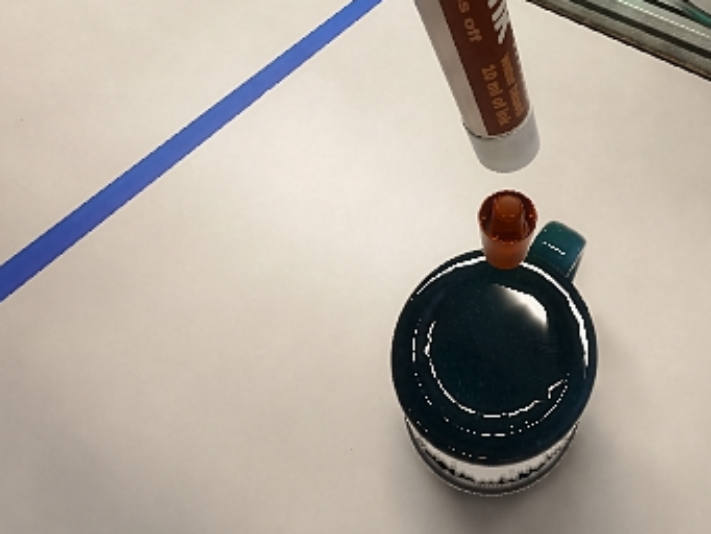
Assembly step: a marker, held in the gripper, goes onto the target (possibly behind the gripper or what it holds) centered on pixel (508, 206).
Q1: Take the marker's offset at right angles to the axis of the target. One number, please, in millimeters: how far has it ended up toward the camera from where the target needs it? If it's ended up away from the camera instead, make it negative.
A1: -6.6 mm
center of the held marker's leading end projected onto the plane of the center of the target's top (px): (504, 186)
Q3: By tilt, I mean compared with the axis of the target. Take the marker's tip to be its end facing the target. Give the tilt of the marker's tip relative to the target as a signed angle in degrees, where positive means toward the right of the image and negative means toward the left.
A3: +13°
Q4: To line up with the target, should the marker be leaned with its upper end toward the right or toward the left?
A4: Its upper end should be leaned toward the right.
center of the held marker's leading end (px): (507, 144)
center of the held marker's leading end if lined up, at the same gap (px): (512, 166)
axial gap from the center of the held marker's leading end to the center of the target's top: 22.0 mm
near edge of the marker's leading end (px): (505, 173)
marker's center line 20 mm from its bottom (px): (493, 99)
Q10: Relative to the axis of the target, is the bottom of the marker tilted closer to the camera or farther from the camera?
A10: farther
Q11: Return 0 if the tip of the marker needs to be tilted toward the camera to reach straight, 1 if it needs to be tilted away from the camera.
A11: 0
